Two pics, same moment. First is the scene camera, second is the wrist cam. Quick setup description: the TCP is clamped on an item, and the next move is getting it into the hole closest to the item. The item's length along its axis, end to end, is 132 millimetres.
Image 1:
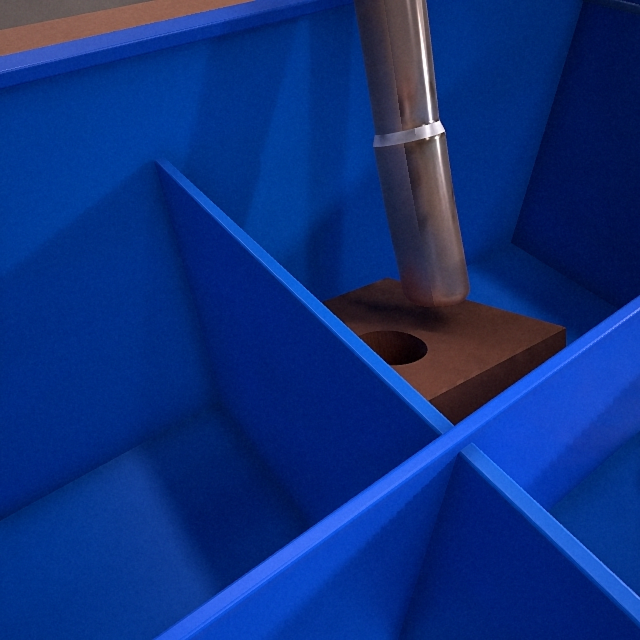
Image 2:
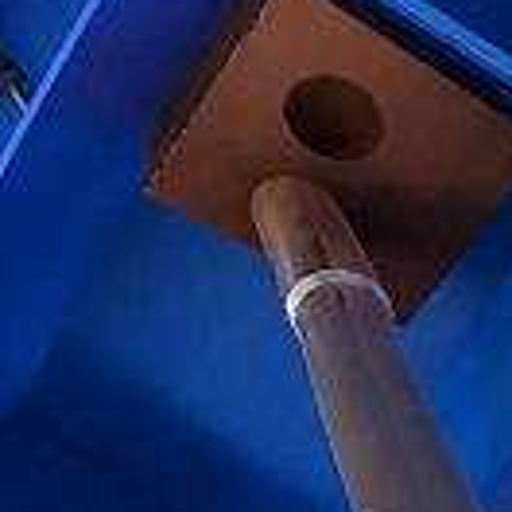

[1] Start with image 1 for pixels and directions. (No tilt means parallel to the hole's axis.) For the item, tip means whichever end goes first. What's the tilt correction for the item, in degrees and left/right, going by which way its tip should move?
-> 4° left
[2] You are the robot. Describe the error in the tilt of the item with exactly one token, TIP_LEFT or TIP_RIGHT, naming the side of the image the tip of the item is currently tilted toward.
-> TIP_RIGHT
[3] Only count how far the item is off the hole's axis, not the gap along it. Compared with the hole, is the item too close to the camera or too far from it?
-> Too far
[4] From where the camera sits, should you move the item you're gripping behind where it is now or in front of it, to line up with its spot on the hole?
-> In front
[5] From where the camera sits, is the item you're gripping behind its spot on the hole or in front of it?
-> Behind
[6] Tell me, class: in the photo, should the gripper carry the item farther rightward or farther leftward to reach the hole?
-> It should carry it farther leftward.
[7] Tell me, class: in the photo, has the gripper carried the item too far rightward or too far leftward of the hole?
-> It has carried it too far rightward.
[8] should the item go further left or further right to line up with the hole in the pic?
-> further left
